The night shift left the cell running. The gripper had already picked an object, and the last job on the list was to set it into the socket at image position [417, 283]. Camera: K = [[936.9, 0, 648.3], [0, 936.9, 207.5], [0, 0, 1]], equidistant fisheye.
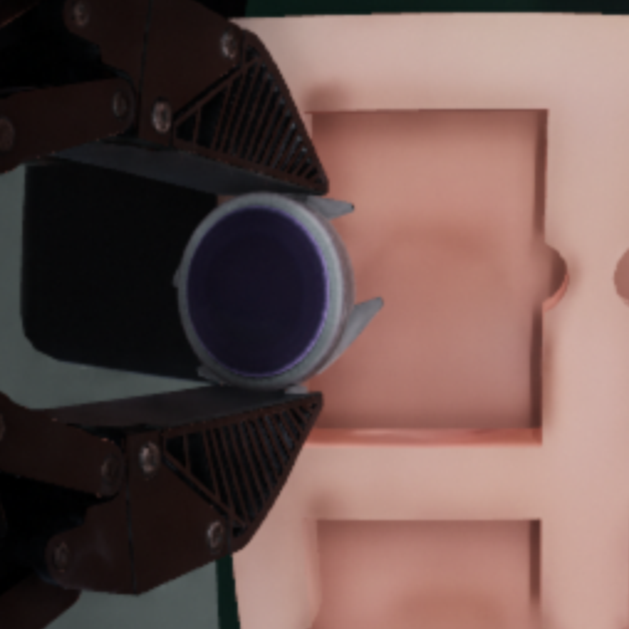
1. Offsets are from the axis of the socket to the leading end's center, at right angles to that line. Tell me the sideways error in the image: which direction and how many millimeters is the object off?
Left, 29 mm
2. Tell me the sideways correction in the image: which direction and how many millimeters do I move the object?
Right, 29 mm
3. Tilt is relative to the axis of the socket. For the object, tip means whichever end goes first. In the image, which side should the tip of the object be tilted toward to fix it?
Left
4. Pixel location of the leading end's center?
(277, 292)
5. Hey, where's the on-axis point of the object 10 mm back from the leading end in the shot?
(254, 291)
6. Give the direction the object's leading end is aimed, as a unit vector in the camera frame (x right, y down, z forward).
[0.11, 0.11, 0.99]
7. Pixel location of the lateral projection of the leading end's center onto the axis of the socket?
(408, 293)
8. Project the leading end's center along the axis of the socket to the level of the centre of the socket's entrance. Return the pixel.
(294, 281)
